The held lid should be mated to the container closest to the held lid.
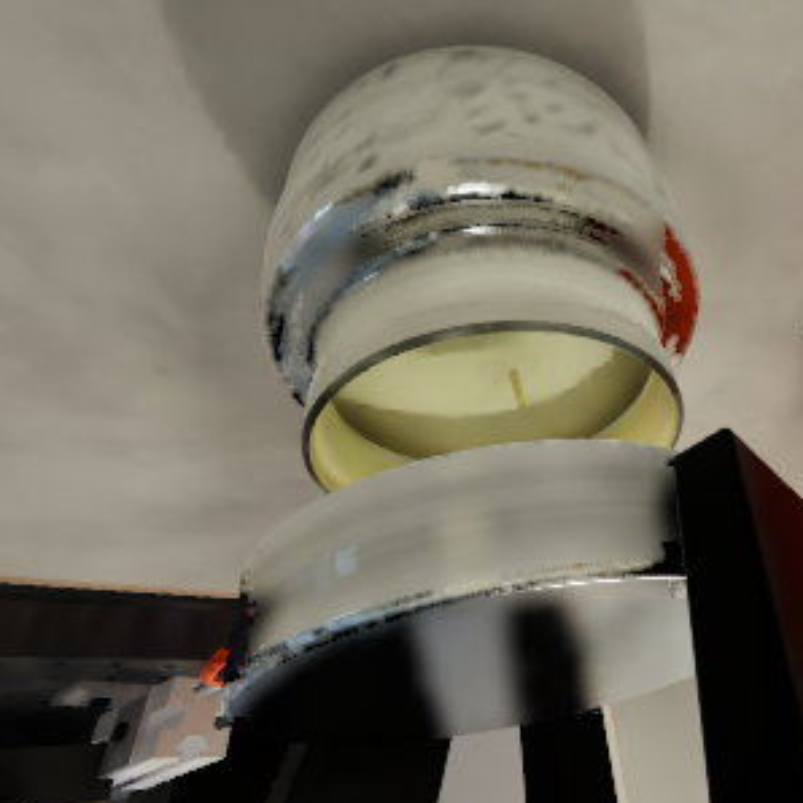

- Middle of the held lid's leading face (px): x=510, y=570
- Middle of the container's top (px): x=502, y=455
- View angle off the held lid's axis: 70°
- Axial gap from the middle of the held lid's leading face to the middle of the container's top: 18.9 mm
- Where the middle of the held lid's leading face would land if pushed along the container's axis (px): x=499, y=447
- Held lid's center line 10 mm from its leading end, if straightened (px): x=517, y=653
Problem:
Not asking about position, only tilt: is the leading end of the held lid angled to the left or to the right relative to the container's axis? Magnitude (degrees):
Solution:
Left, 2°
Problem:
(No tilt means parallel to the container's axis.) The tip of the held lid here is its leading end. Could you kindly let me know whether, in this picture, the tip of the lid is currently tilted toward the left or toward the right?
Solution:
The tip is tilted toward the left.
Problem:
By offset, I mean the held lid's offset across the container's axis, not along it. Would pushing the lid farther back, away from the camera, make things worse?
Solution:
No
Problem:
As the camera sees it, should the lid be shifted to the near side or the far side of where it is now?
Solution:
the far side
